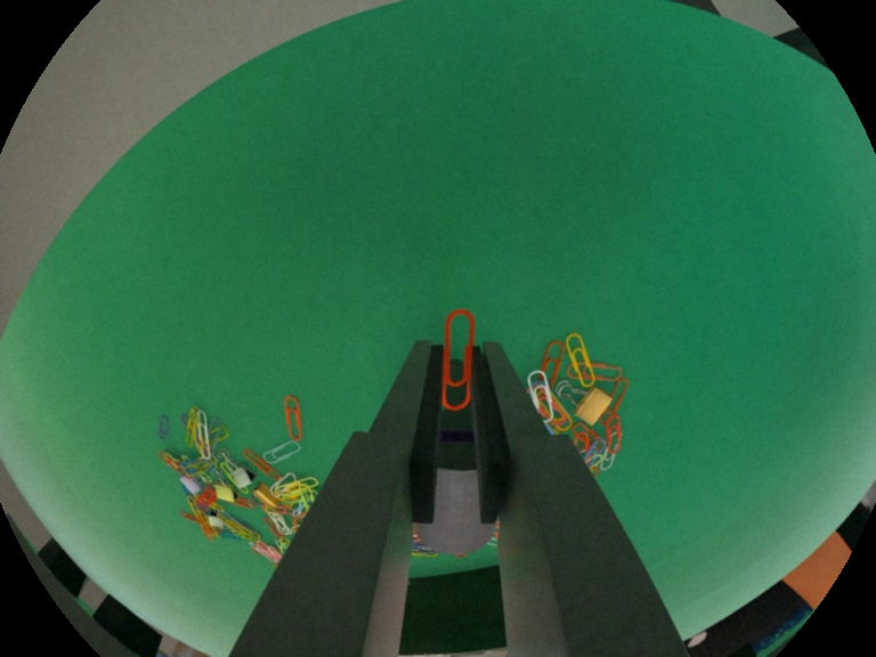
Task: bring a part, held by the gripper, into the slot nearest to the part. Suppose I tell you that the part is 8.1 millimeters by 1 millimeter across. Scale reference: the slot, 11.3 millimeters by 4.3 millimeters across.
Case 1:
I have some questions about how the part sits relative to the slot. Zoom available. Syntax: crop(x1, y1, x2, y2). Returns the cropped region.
crop(350, 290, 550, 490)
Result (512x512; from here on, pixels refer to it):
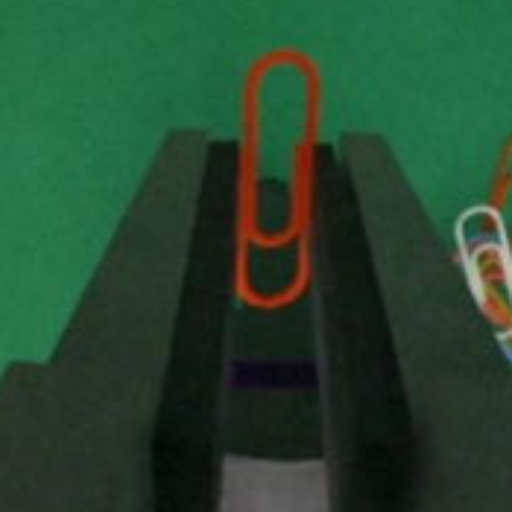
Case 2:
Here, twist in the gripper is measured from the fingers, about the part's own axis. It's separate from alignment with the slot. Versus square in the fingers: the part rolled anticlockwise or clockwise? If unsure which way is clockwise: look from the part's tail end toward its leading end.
anticlockwise
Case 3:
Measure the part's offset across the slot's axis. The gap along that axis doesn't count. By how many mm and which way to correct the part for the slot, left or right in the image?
1.6 mm right
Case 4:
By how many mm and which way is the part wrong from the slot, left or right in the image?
1.6 mm left
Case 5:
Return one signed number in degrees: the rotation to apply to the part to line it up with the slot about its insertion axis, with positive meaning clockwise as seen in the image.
13
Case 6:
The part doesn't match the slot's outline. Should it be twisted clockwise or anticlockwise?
clockwise
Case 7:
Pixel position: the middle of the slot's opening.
(282, 374)
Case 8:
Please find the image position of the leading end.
(270, 307)
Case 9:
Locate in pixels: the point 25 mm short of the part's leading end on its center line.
(277, 77)
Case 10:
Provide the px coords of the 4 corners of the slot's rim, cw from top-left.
(231, 362), (332, 363), (336, 386), (230, 385)
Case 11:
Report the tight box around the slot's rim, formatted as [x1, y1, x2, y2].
[230, 362, 336, 386]
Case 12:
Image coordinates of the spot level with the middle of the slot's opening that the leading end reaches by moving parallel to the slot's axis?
(268, 373)
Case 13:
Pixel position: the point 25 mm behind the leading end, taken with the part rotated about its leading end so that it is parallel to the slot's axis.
(278, 77)
